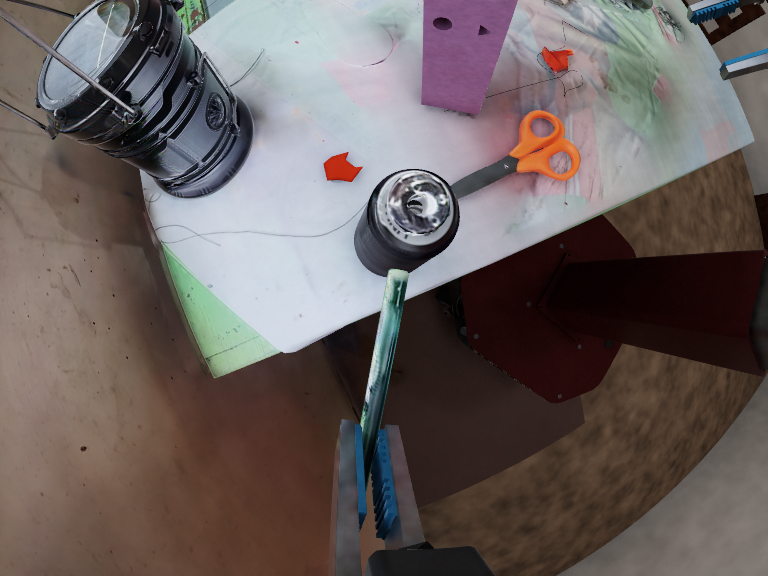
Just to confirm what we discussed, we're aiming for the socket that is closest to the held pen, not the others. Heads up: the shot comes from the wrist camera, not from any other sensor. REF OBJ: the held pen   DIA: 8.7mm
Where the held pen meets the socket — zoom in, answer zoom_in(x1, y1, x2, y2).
zoom_in(230, 0, 660, 430)
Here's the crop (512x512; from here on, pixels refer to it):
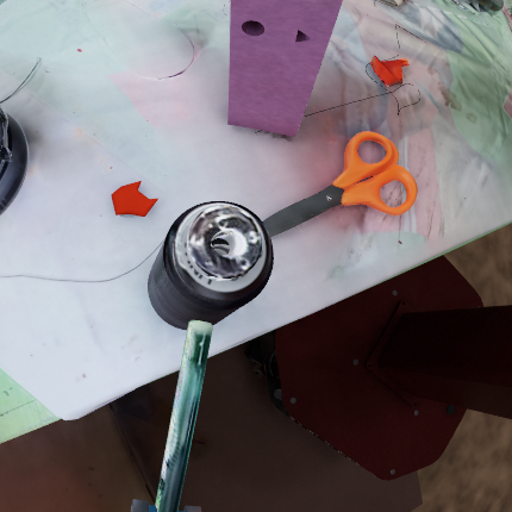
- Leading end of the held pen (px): (201,321)
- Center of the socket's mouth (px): (253,28)
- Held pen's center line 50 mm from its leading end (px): (175,460)
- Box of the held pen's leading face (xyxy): [189, 319, 213, 324]
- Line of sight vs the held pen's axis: 87°
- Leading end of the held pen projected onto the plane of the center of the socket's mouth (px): (255,25)
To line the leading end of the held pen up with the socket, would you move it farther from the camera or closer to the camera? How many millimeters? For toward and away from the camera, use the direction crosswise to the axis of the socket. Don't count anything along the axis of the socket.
Farther, 2.7 mm
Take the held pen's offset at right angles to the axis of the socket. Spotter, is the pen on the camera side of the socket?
Yes
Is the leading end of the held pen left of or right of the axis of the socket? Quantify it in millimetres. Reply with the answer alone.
Right, 0.7 mm
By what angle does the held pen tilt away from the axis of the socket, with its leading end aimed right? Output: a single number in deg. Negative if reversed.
-1
